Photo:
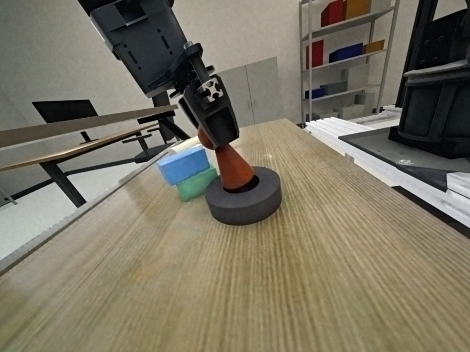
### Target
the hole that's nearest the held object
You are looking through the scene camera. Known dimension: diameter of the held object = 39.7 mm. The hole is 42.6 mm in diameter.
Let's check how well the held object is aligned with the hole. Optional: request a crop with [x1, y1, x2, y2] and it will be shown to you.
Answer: [190, 120, 290, 220]
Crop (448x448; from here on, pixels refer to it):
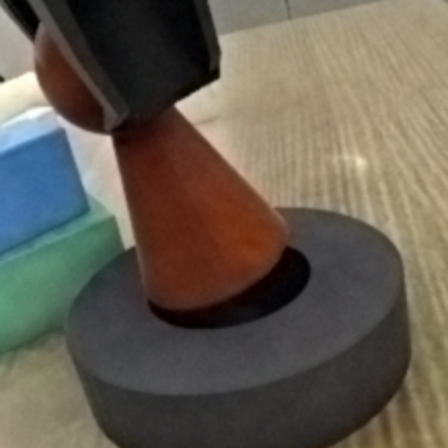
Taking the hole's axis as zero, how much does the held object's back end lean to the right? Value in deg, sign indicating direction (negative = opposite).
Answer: -12.7
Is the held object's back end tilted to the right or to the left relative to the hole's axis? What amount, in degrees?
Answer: 12.7° left
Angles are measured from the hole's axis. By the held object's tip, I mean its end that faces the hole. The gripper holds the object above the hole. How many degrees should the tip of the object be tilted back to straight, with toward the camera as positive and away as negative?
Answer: +3.0°
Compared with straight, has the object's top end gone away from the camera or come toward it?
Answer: Toward
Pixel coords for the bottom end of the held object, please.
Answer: (216, 260)
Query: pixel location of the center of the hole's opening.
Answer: (228, 280)
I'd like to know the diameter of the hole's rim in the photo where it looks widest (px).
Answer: 166
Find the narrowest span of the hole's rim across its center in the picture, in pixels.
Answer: 82
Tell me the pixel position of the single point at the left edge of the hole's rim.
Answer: (147, 299)
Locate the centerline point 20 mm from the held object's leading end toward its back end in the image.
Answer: (182, 197)
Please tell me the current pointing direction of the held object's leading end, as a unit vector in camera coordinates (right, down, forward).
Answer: [0.42, 0.77, 0.47]
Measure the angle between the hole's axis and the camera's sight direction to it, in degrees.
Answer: 60.6
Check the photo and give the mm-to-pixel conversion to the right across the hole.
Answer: 3.9
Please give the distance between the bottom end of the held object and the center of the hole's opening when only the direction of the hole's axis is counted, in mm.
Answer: 6
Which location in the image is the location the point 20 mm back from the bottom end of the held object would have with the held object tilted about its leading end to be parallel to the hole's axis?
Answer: (199, 189)
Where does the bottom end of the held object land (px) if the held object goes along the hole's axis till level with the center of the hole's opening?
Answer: (221, 280)
